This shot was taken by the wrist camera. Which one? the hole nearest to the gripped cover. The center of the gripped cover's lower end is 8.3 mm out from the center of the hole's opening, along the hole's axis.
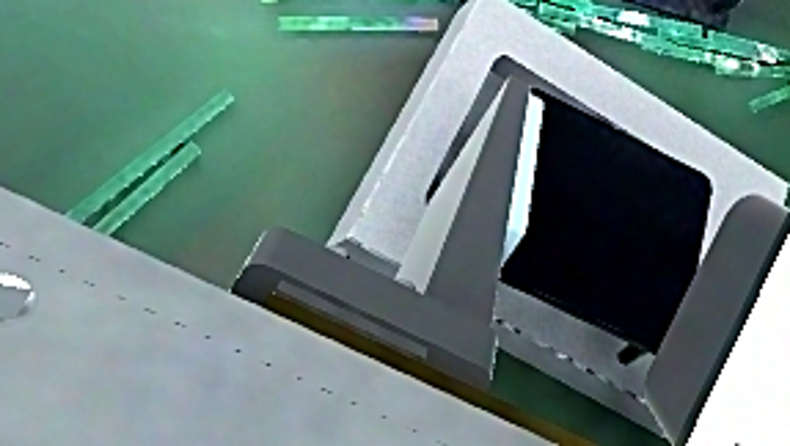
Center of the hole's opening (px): [553, 178]
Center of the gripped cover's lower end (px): [561, 251]
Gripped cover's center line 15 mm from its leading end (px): [592, 218]
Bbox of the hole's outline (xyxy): [419, 49, 665, 314]

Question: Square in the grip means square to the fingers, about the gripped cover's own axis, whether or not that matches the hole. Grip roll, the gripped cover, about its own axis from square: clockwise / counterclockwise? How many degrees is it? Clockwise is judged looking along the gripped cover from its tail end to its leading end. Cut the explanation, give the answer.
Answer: Clockwise, 1 deg

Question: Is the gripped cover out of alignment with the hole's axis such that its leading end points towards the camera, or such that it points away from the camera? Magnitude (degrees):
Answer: Towards, 3 deg

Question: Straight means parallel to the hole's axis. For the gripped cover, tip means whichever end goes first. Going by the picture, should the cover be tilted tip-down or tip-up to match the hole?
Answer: tip-up

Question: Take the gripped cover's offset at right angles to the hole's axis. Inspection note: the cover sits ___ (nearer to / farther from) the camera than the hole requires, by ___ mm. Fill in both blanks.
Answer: Nearer to, 8.3 mm

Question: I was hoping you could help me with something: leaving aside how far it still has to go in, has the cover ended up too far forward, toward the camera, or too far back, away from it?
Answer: forward
